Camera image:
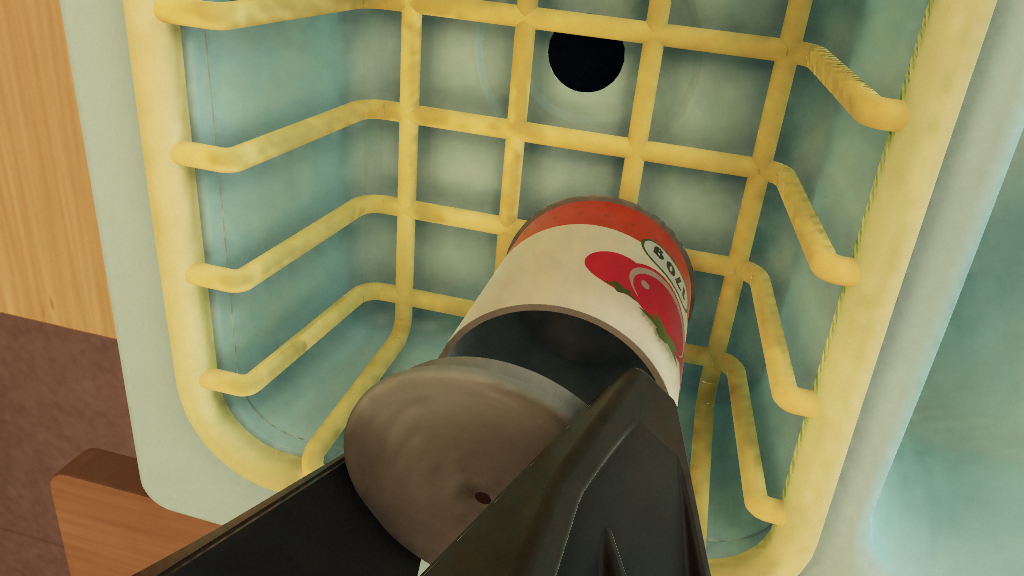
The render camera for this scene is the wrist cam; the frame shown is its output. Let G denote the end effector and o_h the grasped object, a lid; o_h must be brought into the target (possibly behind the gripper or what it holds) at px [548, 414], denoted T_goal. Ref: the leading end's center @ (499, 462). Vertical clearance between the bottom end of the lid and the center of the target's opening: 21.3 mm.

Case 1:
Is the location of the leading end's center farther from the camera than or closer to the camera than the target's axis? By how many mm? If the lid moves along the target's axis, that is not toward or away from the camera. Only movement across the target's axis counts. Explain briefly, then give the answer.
Leading end at (499, 462), target at (548, 414)
Gap along the axis ≈ 21.3 mm
Pushed straight in, it lands at (531, 387)
Its miss has a component of 18.7 px closer to the camera
Scale that way ≈ 4.6 px/mm
Offset = 18.7 / 4.6 = 4.1 mm
Answer: Closer, 4.1 mm

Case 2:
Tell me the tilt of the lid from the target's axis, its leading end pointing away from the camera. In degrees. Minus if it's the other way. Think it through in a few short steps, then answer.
If it were straight, the lid would be seen about 41° from end-on
It's seen about 50° from end-on
Its tail end leans 50 - 41 = 9° farther from the camera, so its leading end points closer to the camera
Answer: -9

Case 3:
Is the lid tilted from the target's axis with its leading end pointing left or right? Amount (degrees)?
Right, 1 deg
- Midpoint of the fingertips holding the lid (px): (514, 415)
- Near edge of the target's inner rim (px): (587, 319)
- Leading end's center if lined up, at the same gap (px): (519, 492)
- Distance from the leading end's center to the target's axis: 6.0 mm
